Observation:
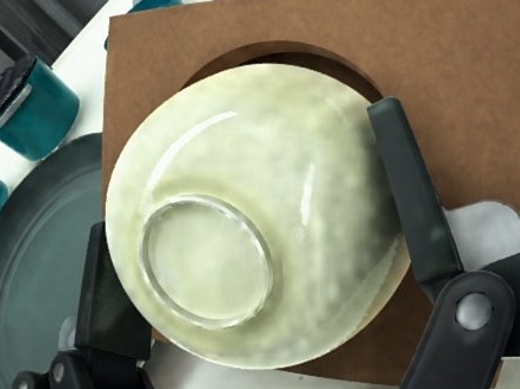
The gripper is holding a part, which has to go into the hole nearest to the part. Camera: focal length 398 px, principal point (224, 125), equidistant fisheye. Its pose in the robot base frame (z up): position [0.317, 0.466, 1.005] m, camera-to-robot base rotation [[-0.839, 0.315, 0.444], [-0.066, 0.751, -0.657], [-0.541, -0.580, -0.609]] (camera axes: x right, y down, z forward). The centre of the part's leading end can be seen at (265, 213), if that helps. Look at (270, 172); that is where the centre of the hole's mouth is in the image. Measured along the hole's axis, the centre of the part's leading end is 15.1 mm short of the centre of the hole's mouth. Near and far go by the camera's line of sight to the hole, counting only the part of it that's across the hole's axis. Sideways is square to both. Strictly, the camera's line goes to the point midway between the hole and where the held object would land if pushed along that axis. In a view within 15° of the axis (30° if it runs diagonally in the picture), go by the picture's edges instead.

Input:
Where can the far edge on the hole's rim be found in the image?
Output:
(162, 214)

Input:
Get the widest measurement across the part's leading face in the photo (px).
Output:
288 px

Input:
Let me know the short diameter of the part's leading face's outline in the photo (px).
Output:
266 px

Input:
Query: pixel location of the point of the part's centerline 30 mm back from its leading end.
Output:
(215, 252)

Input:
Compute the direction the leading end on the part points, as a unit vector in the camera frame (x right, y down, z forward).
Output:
[0.42, -0.08, 0.90]

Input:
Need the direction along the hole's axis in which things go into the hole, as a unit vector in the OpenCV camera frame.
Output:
[0.40, 0.04, 0.91]

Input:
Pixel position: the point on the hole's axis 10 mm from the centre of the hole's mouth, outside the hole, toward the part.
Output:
(259, 174)

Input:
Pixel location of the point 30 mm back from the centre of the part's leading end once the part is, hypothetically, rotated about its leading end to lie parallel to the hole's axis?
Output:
(218, 237)

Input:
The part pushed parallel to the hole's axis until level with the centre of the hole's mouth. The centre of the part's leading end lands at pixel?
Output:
(280, 204)

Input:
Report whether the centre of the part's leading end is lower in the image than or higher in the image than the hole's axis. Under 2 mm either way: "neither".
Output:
Lower

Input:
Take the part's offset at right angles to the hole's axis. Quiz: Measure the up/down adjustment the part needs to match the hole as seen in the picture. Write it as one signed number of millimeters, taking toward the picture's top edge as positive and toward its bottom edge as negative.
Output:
+11 mm

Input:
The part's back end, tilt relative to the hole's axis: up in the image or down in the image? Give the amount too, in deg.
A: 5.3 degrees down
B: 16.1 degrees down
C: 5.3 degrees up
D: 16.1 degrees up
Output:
A

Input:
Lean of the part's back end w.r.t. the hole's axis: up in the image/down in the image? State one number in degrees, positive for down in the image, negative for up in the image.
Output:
5.3

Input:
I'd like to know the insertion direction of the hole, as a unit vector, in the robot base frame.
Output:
[0.08, -0.60, -0.80]

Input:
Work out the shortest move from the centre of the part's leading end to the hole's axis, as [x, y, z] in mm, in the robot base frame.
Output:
[0.2, -8.4, 6.4]

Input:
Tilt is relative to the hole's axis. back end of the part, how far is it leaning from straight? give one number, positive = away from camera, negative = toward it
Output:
+3.8°

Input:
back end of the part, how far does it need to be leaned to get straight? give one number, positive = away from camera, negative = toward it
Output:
-3.8°

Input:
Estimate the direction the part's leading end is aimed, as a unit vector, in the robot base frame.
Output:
[0.02, -0.68, -0.74]
